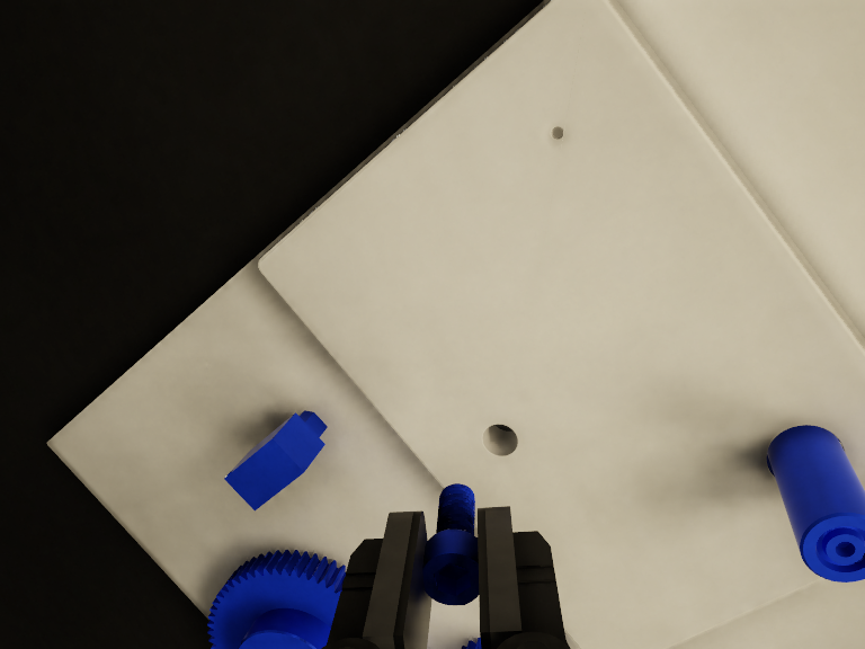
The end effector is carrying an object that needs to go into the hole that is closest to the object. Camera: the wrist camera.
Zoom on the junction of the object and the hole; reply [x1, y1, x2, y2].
[340, 380, 570, 610]
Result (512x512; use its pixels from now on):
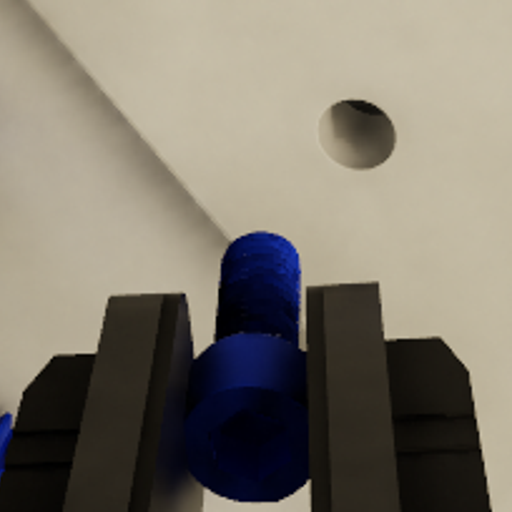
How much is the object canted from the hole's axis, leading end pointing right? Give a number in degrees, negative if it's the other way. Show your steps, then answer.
Leading end at [261, 265]
20 mm back along its center line: [254, 386]
If it were straight, that would be at [217, 381]
The difference has a component of 36.7 px right
At about 10.89 px/mm, that's 36.7 / 10.89 = 3.4 mm
Its tail end leans asin(3.4 / 20) = 10° that way, so its leading end points left
Final answer: -10
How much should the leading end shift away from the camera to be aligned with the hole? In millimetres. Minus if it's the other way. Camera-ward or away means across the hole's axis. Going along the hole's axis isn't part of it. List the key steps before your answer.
Leading end at [261, 265], hole at [355, 135]
Gap along the axis ≈ 26.9 mm
Pushed straight in, it lands at [307, 141]
Its miss has a component of 22.0 px away from the camera
Scale that way ≈ 7.47 px/mm
Offset = 22.0 / 7.47 = 2.9 mm
Final answer: -2.9
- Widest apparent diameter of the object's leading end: 80 px
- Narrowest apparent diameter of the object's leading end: 68 px
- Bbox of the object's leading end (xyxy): [221, 230, 300, 298]
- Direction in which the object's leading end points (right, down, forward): [0.06, -0.35, 0.93]
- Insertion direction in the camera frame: [0.23, -0.34, 0.91]
